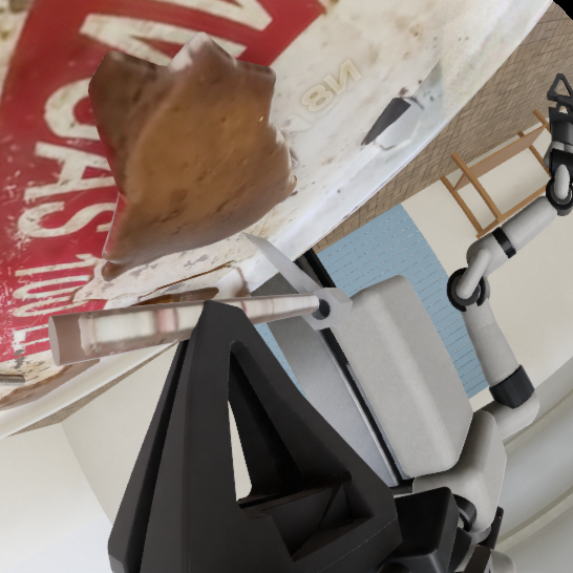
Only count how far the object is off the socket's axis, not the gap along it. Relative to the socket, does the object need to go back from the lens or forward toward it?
Forward toward the lens, 1.9 mm.
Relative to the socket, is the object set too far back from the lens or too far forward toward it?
Too far back from the lens, 1.9 mm.
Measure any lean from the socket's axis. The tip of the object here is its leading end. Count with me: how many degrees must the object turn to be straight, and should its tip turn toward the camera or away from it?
13 degrees, away from the camera.
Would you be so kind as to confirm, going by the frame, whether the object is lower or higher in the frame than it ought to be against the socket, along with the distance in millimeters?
Higher, 3.6 mm
